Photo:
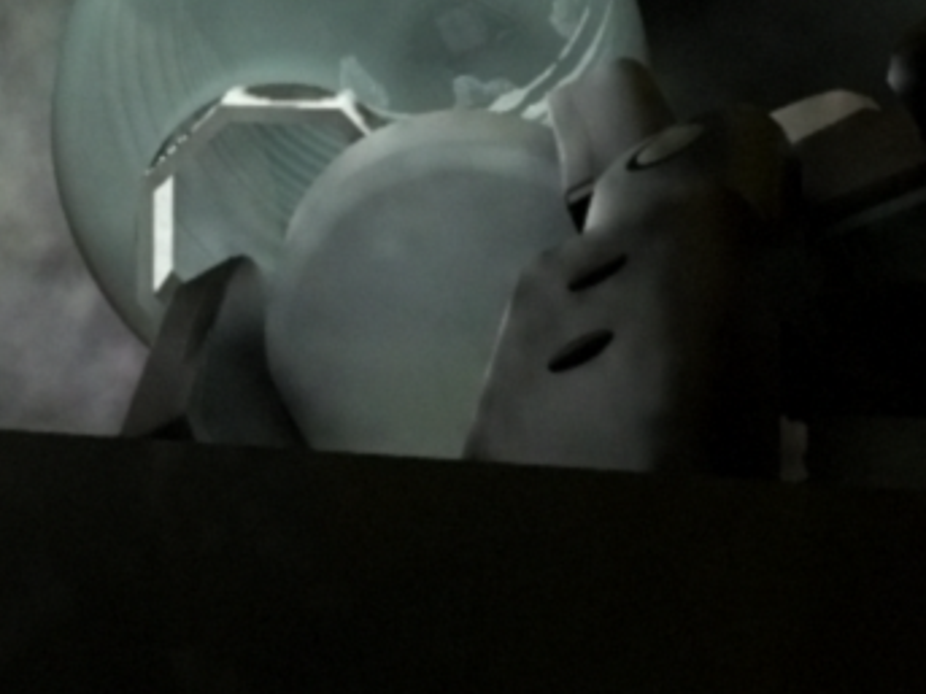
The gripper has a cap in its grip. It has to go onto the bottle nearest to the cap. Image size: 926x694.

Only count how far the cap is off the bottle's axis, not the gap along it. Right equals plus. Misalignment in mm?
15.0 mm
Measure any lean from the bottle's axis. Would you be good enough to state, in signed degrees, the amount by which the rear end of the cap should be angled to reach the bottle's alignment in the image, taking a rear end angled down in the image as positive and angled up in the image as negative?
-3°
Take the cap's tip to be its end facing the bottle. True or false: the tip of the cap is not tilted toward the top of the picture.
False
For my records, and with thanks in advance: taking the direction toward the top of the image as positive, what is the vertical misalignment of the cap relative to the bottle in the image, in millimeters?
-2.1 mm
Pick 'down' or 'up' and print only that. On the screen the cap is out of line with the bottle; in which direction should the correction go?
up
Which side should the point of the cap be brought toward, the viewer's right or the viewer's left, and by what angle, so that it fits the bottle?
The viewer's right, 2°
